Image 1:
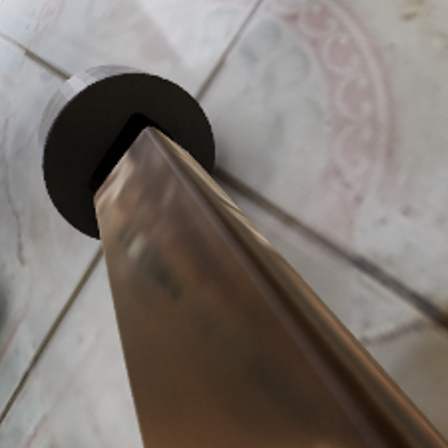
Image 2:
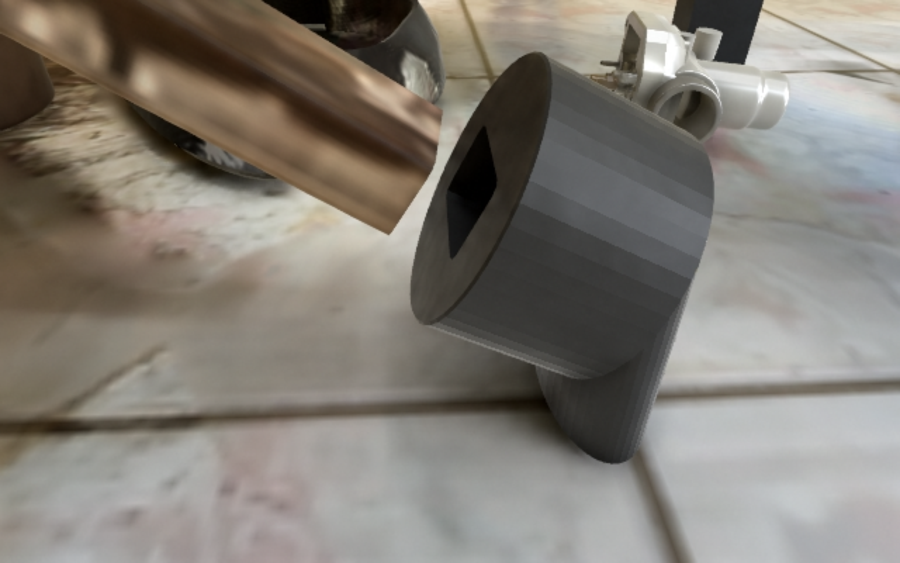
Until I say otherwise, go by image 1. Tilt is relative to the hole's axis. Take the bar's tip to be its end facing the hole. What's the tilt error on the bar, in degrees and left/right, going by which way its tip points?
6° right
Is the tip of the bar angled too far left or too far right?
Too far right
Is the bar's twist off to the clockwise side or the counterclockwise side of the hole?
clockwise
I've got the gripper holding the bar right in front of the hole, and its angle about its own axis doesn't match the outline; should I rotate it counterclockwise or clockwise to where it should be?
Rotate it 2° counterclockwise.
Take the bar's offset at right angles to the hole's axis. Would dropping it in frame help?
No
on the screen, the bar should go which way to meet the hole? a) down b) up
b
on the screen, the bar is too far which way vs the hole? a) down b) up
a
